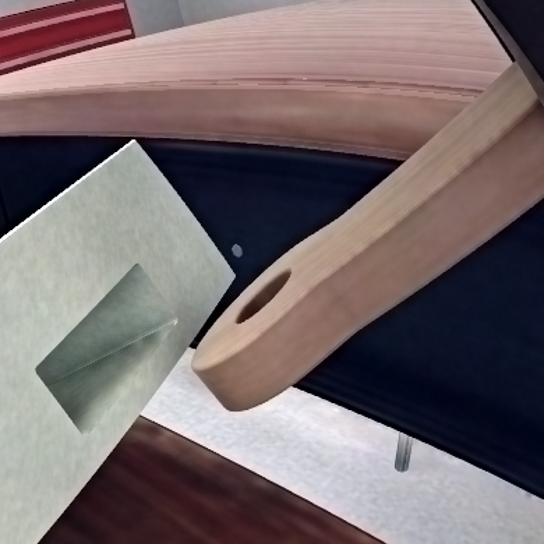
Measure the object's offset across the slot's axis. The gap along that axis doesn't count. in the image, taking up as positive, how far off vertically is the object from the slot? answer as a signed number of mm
-8.1 mm
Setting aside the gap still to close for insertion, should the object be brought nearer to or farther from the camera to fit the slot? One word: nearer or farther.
nearer
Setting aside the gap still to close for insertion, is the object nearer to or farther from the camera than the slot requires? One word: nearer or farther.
farther
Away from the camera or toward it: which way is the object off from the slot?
away
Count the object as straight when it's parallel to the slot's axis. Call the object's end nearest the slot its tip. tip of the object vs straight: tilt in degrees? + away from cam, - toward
+2°
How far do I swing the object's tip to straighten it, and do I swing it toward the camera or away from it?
2°, toward the camera
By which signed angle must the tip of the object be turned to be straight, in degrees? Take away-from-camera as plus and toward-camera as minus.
-2°
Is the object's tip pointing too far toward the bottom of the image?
Yes
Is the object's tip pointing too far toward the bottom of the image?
Yes
